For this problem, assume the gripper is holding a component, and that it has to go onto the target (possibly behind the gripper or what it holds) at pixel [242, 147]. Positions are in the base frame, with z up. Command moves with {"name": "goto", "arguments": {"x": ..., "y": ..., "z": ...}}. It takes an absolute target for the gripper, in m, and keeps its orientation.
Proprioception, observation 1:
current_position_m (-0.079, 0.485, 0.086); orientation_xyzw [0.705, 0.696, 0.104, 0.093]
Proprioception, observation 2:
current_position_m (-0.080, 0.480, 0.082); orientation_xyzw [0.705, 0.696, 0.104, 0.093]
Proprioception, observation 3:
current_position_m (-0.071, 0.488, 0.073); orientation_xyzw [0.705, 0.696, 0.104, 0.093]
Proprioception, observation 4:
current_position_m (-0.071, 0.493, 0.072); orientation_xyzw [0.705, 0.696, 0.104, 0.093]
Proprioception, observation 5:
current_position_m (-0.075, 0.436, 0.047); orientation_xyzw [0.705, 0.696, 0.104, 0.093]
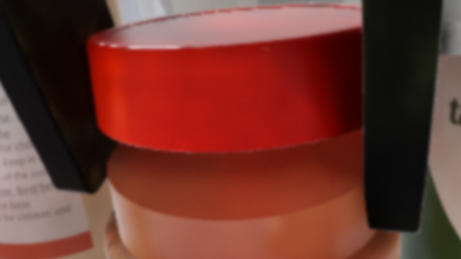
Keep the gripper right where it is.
{"name": "goto", "arguments": {"x": -0.075, "y": 0.436, "z": 0.047}}

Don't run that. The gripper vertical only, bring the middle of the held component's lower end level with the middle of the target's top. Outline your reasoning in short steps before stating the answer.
Now at (-0.075, 0.436, 0.047)
Move by (0.000, 0.000, -0.003)
x: -0.075 + 0.000 = -0.075
y: 0.436 + 0.000 = 0.436
z: 0.047 - 0.003 = 0.044
Final answer: {"name": "goto", "arguments": {"x": -0.075, "y": 0.436, "z": 0.044}}

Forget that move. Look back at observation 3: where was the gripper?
(-0.071, 0.488, 0.073)
